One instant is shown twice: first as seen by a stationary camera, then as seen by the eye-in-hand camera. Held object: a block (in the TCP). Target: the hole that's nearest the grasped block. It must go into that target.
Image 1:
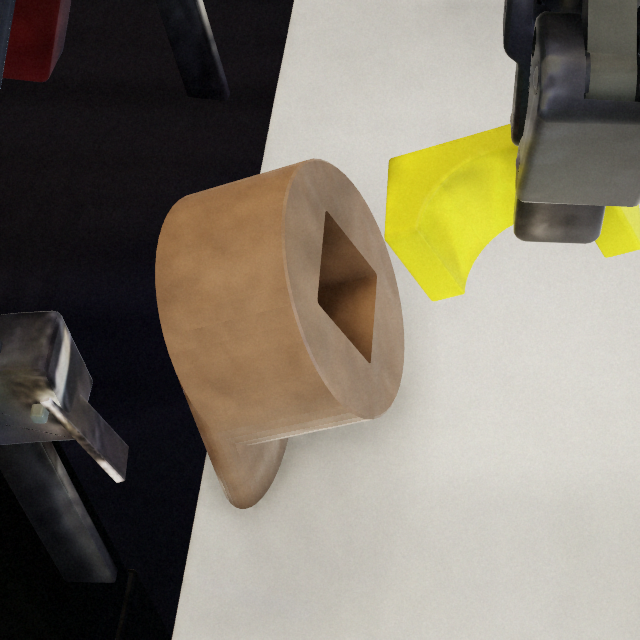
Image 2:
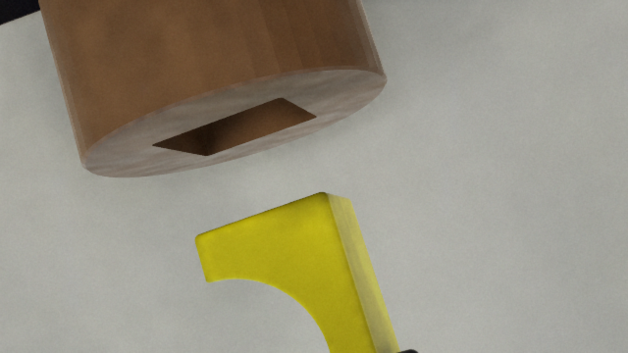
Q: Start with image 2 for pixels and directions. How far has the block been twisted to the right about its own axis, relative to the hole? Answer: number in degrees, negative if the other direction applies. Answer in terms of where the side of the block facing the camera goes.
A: 1
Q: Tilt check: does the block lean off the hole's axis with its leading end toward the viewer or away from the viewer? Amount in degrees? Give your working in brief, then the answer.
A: Leading end at [276, 214]
30 mm back along its center line: [316, 345]
If it were straight, that would be at [316, 345]
The difference has a component of 0.3 px toward the viewer
At about 0.56 px/mm, that's 0.3 / 0.56 = 0.5 mm
Its tail end leans asin(0.5 / 30) = 1° that way, so its leading end points away from the viewer
So: Away, 1°
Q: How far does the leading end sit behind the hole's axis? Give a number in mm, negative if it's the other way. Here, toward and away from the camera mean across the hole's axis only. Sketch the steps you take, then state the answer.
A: Image 2: leading end at [276, 214], hole at [240, 130]
Image 1: leading end at [409, 231], hole at [348, 287]
Let g be the gap along the axis, d the offset away from image 2's camera, and s the offset to the right in image 2
s ≈ 2.6 mm
In image 2 it looks 20.3 mm out along the axis: 0.98 g + 0.22 d = 20.3
In image 1 it looks -11.0 mm across the axis (down is positive): 0.84 d - 0.54 s = -11.0
Solving: g = 23.3 mm, d = -11.4 mm
So: -11.4
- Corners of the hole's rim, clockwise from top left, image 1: [325, 208], [377, 274], [371, 366], [317, 302]
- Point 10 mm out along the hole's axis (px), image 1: [380, 279]
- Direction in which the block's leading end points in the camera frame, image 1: [-0.88, 0.23, 0.42]
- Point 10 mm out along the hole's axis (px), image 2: [251, 168]
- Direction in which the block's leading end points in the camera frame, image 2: [-0.30, -0.94, 0.14]
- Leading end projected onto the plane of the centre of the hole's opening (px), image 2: [247, 116]
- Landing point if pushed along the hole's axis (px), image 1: [333, 251]
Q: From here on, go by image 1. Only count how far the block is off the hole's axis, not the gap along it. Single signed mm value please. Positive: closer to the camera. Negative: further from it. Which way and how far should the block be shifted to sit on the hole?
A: -3.8
